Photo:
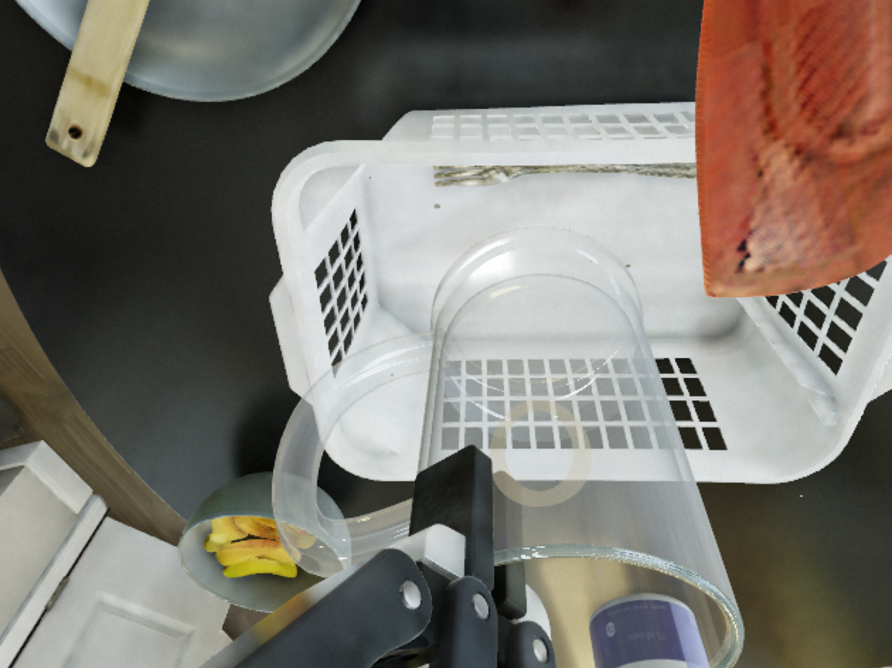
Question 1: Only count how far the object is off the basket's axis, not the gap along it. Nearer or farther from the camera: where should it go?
farther

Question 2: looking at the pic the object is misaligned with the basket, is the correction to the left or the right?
to the right
